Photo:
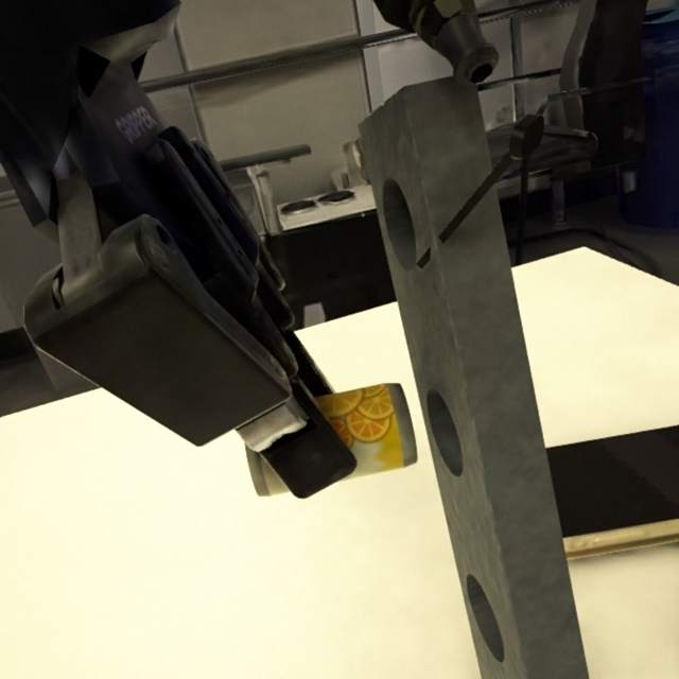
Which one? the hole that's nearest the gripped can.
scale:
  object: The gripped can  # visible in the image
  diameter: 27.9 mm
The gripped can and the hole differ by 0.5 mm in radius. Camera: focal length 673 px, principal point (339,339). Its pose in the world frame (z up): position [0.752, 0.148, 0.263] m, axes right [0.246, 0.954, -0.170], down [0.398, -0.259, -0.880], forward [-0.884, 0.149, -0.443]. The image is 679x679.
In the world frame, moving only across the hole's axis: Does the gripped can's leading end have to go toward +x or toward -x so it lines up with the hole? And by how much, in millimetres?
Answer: +x, 6 mm

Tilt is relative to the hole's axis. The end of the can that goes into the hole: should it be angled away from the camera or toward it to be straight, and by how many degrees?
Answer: Away from the camera, 6°

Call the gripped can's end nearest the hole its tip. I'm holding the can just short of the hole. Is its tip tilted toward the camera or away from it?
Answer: Toward the camera.

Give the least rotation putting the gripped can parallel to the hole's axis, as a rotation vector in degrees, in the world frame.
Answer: [0, 0, 8]

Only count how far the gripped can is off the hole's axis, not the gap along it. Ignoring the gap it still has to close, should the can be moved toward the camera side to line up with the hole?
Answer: Yes

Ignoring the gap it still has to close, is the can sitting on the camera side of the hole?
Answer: No

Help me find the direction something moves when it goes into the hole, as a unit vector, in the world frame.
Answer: [0.00, 1.00, 0.00]

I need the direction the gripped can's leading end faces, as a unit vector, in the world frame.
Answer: [0.14, 0.99, 0.00]

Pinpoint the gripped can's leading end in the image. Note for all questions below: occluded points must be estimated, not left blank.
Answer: (408,422)

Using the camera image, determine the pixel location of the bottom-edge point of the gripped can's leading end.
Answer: (417,463)

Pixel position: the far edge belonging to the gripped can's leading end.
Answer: (404,424)

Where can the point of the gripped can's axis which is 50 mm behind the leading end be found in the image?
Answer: (254,454)

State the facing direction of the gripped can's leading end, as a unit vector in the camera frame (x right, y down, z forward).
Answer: [0.98, -0.20, 0.03]

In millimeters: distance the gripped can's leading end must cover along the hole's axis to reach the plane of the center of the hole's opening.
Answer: 10 mm

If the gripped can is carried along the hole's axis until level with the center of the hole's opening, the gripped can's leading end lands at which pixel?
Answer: (435,414)

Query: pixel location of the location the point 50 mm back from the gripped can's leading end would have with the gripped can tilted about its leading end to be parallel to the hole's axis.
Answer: (256,467)
